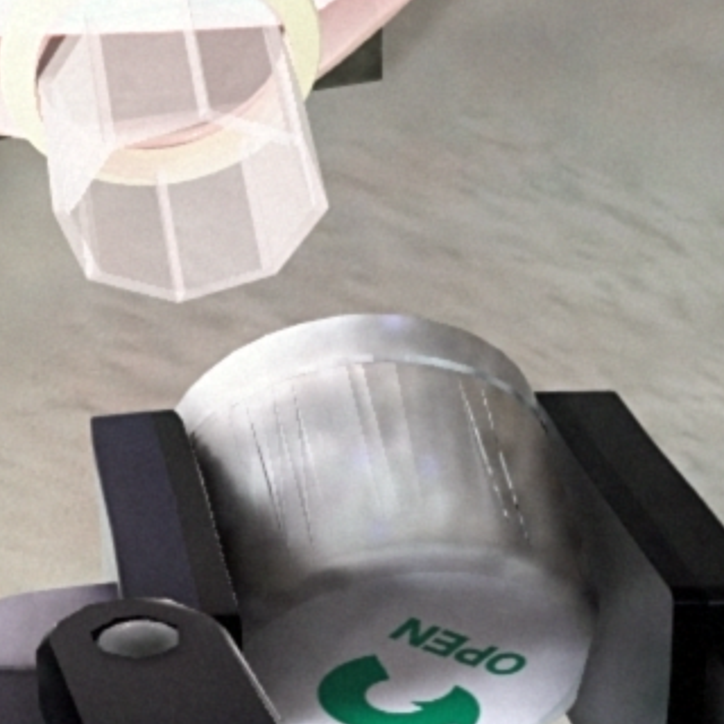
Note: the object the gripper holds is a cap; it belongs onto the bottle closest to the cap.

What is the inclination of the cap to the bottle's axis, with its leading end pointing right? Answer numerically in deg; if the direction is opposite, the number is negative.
1
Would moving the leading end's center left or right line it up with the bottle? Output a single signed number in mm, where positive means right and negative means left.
-8.8
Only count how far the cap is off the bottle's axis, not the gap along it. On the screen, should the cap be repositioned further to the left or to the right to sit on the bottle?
It should be repositioned further to the left.
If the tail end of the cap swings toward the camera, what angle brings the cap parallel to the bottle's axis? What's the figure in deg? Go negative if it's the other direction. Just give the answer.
-3
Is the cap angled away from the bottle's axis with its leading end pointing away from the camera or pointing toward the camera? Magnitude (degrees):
3° away
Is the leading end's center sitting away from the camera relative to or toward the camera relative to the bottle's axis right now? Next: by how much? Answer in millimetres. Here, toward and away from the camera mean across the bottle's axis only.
1.0 mm toward
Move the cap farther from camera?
Yes
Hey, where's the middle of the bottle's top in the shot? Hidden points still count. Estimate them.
[193, 210]
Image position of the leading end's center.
[344, 443]
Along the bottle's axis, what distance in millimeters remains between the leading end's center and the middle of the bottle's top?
29.8 mm
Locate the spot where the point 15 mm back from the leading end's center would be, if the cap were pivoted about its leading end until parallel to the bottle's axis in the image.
[379, 597]
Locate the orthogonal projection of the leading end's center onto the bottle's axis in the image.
[240, 470]
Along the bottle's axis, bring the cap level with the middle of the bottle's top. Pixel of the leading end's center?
[286, 184]
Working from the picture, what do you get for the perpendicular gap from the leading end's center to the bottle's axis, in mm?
8.9
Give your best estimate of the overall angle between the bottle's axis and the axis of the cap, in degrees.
3
